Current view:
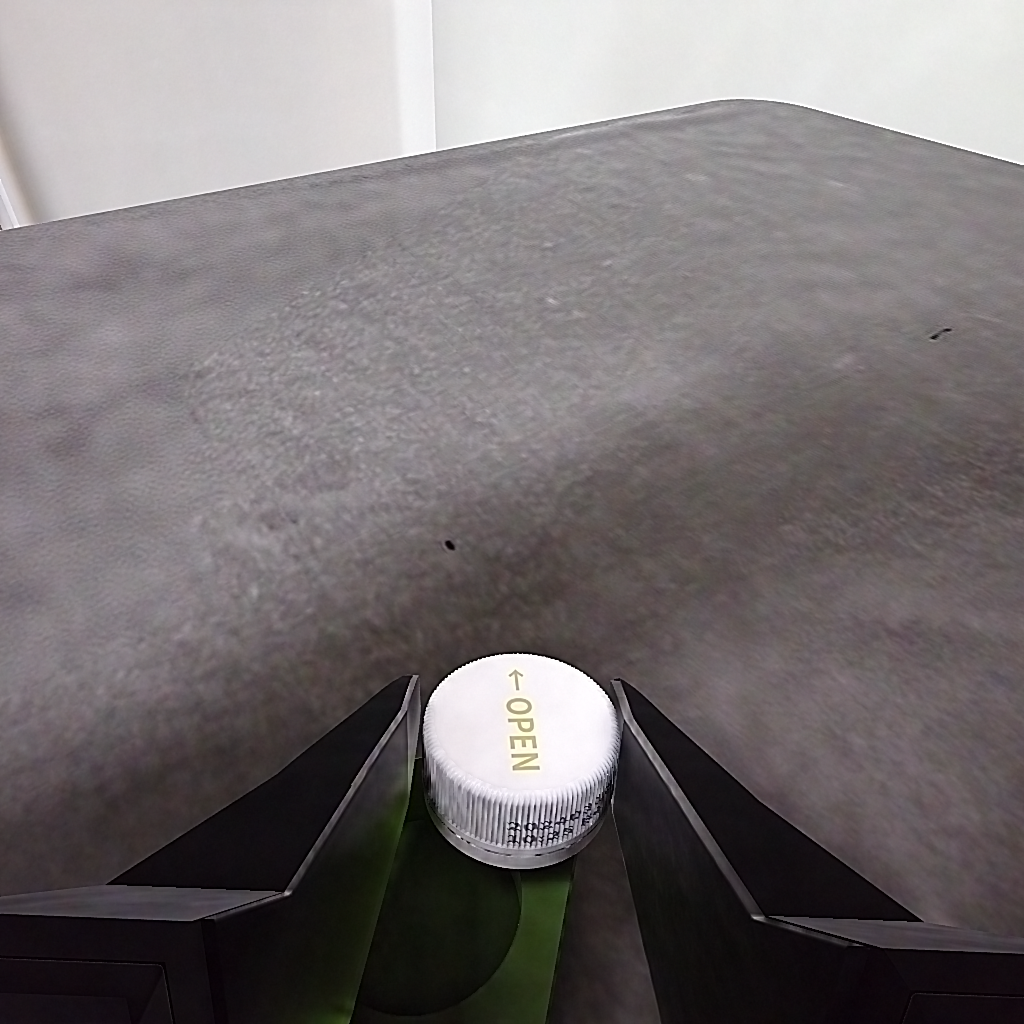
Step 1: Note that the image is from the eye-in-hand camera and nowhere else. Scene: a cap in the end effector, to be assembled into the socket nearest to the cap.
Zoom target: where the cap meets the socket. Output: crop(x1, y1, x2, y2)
crop(220, 454, 790, 1024)
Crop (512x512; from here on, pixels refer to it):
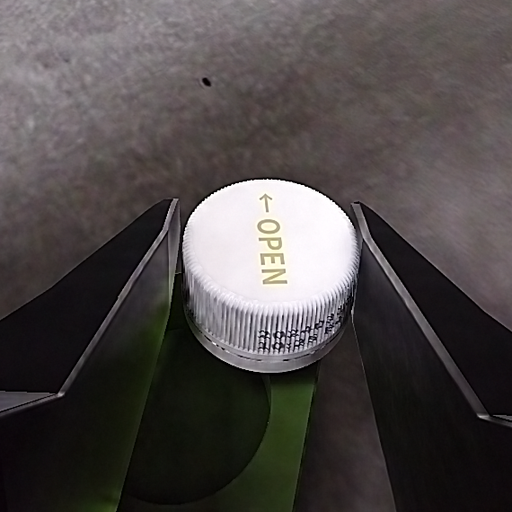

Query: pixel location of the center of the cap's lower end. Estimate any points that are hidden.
(266, 296)

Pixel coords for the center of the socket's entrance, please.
(178, 395)

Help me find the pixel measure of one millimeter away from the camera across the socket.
6.3

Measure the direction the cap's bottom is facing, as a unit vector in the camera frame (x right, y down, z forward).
[-0.06, 0.86, 0.51]

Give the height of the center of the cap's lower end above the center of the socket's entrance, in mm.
6 mm

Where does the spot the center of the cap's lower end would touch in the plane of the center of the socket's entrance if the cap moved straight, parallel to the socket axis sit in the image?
(265, 311)

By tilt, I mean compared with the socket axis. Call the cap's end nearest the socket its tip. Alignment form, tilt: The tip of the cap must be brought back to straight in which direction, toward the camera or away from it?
The tip must be brought back 11.1° away from the camera.

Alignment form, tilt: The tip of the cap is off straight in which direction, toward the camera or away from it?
The tip is off straight by 11.1° toward the camera.

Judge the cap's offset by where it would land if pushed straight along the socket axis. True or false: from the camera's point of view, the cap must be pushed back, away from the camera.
False

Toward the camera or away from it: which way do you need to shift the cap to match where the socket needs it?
Toward

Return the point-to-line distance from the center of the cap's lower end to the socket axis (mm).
21 mm

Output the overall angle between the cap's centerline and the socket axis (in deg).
11.6 degrees
